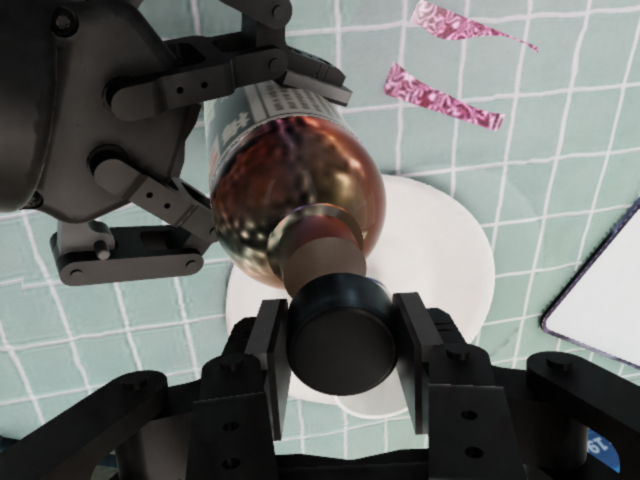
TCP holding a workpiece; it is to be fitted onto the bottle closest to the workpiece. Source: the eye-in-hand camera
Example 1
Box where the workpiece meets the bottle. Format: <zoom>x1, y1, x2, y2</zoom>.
<zoom>240, 190, 420, 370</zoom>
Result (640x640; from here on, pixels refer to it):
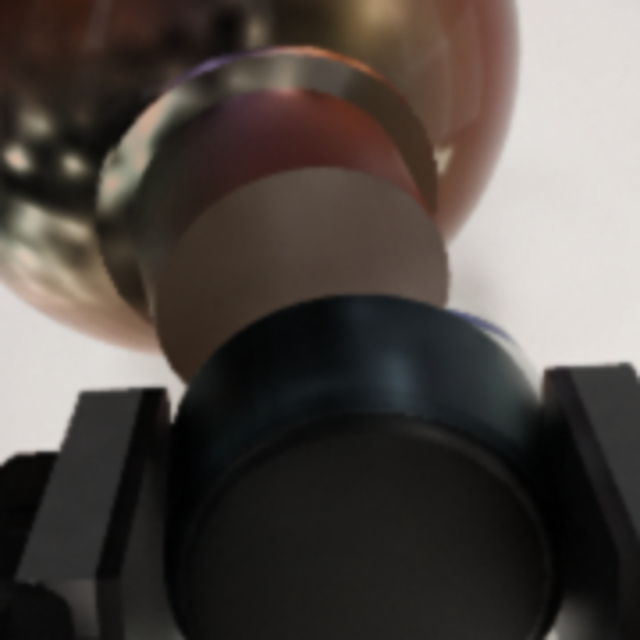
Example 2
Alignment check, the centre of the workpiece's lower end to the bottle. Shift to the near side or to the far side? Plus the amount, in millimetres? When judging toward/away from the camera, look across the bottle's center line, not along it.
9.3 mm to the near side
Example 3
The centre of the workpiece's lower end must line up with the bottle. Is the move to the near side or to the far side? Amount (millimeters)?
9.3 mm to the near side
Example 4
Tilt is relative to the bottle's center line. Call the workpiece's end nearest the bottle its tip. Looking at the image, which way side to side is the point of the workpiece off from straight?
Right
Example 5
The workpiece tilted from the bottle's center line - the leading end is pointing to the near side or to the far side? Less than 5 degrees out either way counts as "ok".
far side
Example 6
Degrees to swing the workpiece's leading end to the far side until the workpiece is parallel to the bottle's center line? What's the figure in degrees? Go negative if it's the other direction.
-7
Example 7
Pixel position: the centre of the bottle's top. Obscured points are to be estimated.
(304, 299)
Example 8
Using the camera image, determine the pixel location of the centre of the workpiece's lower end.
(357, 457)
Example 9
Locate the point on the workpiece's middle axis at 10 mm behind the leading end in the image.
(363, 531)
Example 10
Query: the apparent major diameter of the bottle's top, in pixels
302
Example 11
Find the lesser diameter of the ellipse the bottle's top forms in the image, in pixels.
246
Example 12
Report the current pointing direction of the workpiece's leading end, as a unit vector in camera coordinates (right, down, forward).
[-0.01, -0.43, 0.90]
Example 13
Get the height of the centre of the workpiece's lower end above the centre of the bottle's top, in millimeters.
10.1
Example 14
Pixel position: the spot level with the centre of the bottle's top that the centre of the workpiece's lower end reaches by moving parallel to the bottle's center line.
(330, 384)
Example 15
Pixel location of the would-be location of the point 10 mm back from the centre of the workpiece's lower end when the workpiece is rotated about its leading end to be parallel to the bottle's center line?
(388, 537)
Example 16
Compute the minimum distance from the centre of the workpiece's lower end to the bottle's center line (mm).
9.3
